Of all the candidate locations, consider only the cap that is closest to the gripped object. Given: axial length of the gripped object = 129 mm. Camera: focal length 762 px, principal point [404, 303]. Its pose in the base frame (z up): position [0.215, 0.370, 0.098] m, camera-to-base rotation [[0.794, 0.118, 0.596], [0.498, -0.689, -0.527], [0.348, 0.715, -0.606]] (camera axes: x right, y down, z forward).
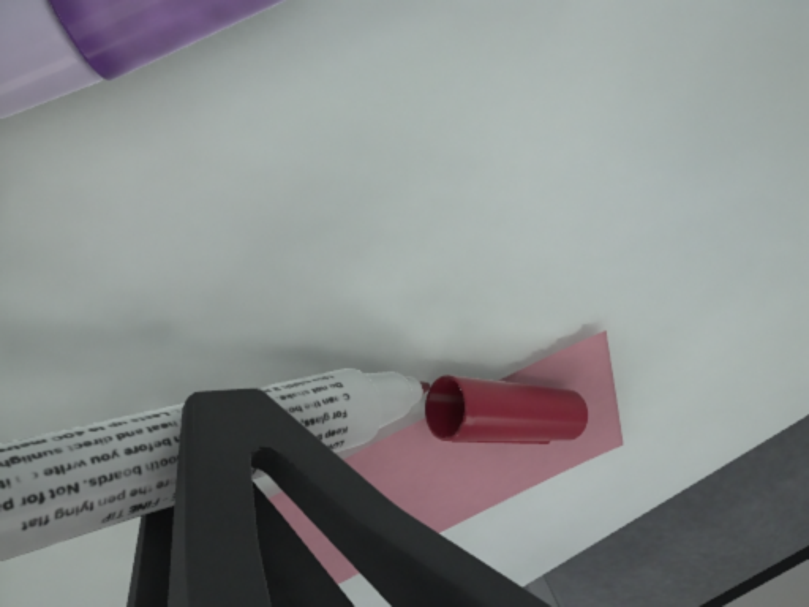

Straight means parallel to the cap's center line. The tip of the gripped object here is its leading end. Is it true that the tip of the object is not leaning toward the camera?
Yes

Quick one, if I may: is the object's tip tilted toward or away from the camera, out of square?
Away

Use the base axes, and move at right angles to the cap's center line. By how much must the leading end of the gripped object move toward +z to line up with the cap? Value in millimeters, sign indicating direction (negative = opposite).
5

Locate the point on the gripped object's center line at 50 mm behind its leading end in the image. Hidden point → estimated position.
[260, 431]

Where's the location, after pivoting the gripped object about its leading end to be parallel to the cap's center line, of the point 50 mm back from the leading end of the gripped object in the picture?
[235, 370]

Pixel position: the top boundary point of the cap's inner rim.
[446, 378]

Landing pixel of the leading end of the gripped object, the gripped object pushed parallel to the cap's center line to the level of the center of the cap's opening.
[439, 386]

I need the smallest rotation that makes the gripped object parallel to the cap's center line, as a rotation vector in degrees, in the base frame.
[0, -17, 0]

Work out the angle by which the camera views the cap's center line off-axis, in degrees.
50°

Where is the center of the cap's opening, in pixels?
[444, 407]

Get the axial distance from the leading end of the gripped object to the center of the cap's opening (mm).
3 mm

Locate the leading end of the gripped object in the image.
[430, 385]

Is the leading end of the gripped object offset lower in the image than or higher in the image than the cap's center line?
Higher

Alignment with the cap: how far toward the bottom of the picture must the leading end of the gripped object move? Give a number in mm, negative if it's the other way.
5

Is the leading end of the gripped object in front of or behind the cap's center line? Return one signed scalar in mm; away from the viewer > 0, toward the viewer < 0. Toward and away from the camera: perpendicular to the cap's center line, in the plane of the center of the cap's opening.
2

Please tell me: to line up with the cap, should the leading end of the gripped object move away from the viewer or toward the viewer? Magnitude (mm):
Toward, 2 mm

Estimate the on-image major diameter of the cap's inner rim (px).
58 px

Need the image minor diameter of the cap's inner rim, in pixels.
37 px

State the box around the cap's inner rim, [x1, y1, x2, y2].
[426, 378, 463, 437]

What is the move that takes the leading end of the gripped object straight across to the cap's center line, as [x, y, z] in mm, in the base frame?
[0.0, -1.5, 5.4]

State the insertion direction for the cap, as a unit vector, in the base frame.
[1.00, 0.00, 0.01]

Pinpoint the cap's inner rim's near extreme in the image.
[464, 409]
